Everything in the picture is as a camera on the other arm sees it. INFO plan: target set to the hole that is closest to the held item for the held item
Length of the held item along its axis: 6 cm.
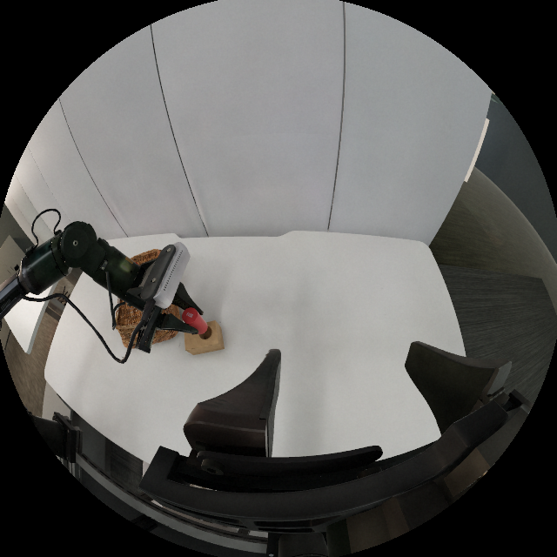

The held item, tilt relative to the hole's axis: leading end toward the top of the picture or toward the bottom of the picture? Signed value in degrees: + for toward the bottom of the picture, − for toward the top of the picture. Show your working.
Leading end at [200, 327]
50 mm back along its center line: [191, 316]
If it were straight, that would be at [189, 316]
The difference has a component of 0.5 px toward the bottom of the picture
At about 0.55 px/mm, that's 0.5 / 0.55 = 0.9 mm
Its back end leans asin(0.9 / 50) = 1° that way, so its leading end points toward the top of the picture
So: -1

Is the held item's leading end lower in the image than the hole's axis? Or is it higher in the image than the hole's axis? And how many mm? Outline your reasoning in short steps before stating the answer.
Leading end at [200, 327], hole at [205, 332]
Gap along the axis ≈ 35.9 mm
Pushed straight in, it lands at [207, 333]
Its miss has a component of 1.2 px toward the bottom of the picture
Scale that way ≈ 0.46 px/mm
Offset = 1.2 / 0.46 = 2.6 mm
So: 2.6 mm lower

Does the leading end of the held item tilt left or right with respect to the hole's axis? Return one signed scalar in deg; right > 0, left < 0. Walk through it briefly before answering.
Leading end at [200, 327]
50 mm back along its center line: [191, 316]
If it were straight, that would be at [189, 316]
The difference has a component of 2.2 px right
At about 0.51 px/mm, that's 2.2 / 0.51 = 4.3 mm
Its back end leans asin(4.3 / 50) = 5° that way, so its leading end points left
So: -5

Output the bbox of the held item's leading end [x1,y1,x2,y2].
[193, 320, 207, 334]

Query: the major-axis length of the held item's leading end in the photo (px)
15

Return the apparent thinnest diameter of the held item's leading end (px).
13

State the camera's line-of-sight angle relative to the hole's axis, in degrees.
30

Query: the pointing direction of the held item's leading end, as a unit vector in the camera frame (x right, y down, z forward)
[-0.04, 0.56, 0.83]

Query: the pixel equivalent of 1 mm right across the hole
0.4

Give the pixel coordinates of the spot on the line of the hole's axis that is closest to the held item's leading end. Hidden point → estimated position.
[198, 326]
